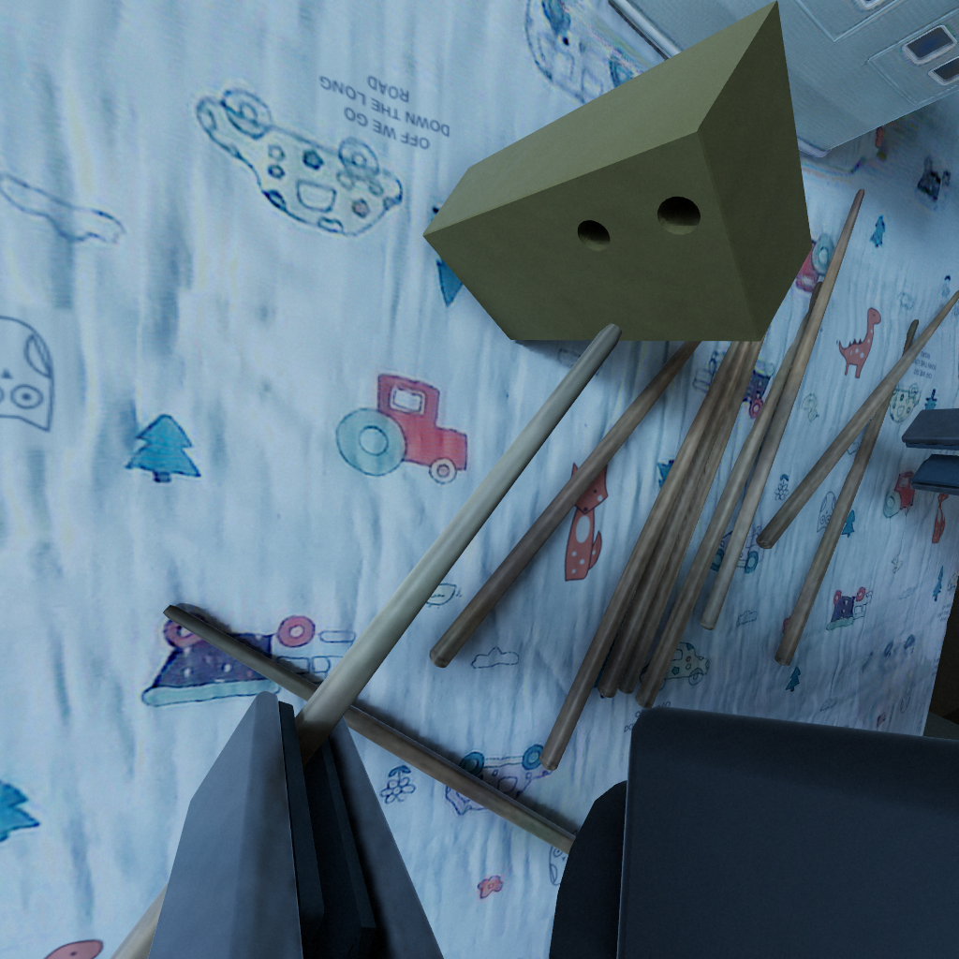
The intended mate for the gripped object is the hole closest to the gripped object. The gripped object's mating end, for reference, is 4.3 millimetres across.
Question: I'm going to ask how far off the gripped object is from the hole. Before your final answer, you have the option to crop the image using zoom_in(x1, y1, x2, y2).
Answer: zoom_in(390, 100, 760, 470)
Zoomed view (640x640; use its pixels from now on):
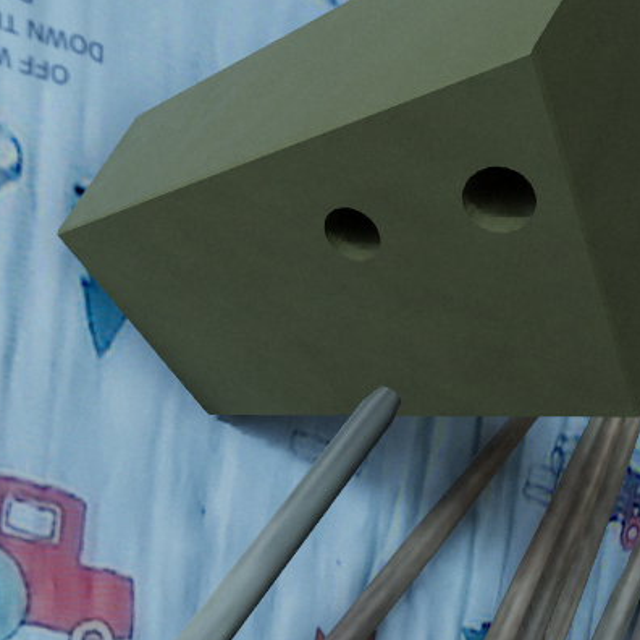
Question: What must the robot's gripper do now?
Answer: Tilt the gripped object's back end 6° right and 10° closer to the camera, pivoting on its leading end. Then push it straight in.
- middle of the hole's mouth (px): (498, 200)
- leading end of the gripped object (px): (390, 395)
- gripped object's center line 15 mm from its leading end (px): (296, 518)
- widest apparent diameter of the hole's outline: 75 px
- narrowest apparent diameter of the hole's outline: 65 px
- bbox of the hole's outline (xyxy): [462, 166, 536, 232]
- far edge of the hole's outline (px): (482, 228)
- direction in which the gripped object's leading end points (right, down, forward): [0.60, -0.79, -0.07]
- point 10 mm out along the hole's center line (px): (452, 276)
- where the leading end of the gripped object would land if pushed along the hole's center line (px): (507, 199)
